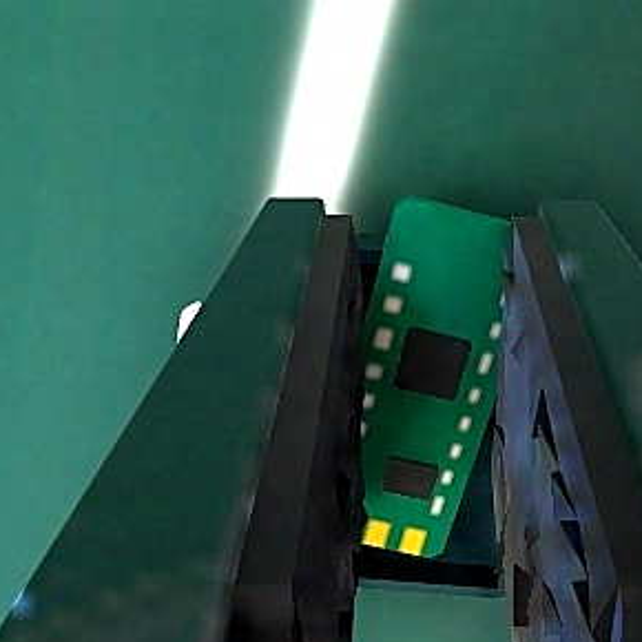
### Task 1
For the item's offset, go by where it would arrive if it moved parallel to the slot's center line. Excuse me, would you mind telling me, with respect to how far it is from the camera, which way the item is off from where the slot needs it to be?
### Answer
Too near the camera

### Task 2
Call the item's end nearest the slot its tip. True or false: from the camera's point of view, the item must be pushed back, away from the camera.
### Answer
True

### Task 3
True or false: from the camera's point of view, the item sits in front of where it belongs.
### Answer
True

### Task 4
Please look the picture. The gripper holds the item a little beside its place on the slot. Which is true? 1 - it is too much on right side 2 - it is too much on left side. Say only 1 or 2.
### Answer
2

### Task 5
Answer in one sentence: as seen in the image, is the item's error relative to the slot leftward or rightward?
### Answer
Its error is leftward.

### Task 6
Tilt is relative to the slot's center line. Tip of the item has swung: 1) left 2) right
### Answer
1
